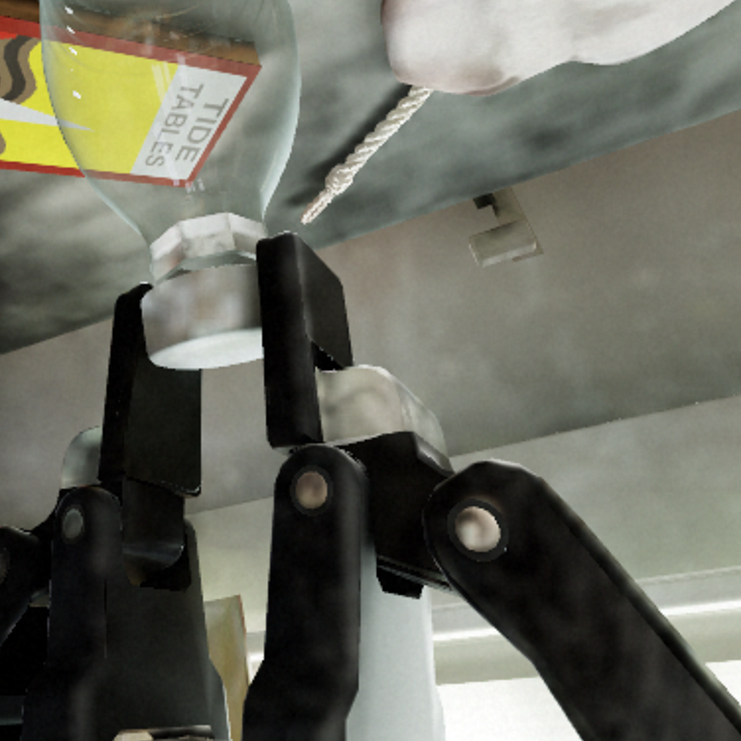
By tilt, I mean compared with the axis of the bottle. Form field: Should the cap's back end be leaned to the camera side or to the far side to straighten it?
The back end should be leaned 7° to the camera side.

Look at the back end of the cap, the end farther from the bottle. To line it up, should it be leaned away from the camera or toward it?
Toward it

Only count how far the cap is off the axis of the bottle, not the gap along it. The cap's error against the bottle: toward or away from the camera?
Toward

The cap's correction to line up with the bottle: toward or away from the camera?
Away

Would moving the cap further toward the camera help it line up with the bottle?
No
